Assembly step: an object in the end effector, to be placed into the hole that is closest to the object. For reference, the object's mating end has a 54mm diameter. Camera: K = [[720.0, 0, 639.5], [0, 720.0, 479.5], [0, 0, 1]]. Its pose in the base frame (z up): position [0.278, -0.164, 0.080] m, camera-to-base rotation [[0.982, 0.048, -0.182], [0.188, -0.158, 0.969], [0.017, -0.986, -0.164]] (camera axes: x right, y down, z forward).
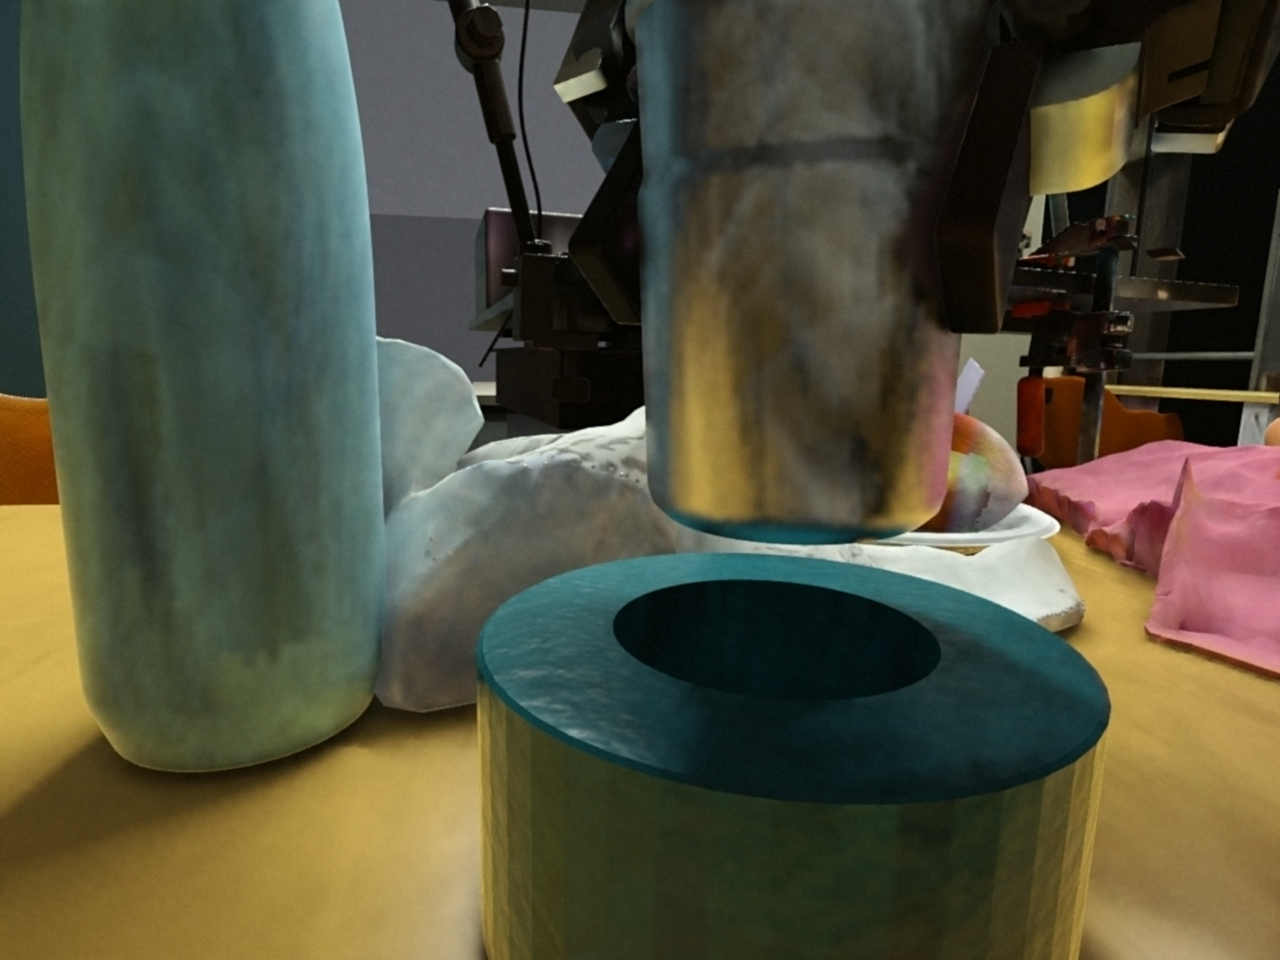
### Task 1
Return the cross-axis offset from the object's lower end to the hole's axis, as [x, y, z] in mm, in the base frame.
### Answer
[-2.6, -13.8, 0.0]
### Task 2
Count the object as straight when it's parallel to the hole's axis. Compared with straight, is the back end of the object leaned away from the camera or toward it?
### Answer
Toward the camera
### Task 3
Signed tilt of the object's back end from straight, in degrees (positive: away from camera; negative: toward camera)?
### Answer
-4°
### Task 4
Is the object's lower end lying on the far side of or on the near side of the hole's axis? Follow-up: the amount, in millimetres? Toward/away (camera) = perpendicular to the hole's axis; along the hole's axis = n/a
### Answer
far side, 13.8 mm
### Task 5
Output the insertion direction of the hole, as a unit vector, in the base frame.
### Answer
[0.00, 0.00, -1.00]
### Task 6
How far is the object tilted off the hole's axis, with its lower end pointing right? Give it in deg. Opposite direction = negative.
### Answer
1
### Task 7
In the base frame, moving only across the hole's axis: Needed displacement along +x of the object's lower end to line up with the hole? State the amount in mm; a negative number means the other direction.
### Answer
-2.6
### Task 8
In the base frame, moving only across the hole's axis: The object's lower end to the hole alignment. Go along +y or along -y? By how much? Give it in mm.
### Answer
-y, 13.8 mm
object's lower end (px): (790, 509)
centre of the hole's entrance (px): (770, 626)
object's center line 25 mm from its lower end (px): (793, 375)
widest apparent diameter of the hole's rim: 329 px
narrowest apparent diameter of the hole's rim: 117 px
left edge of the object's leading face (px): (661, 505)
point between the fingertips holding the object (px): (755, 308)
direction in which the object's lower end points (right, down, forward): [0.02, 0.97, 0.22]
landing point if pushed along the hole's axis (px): (785, 602)
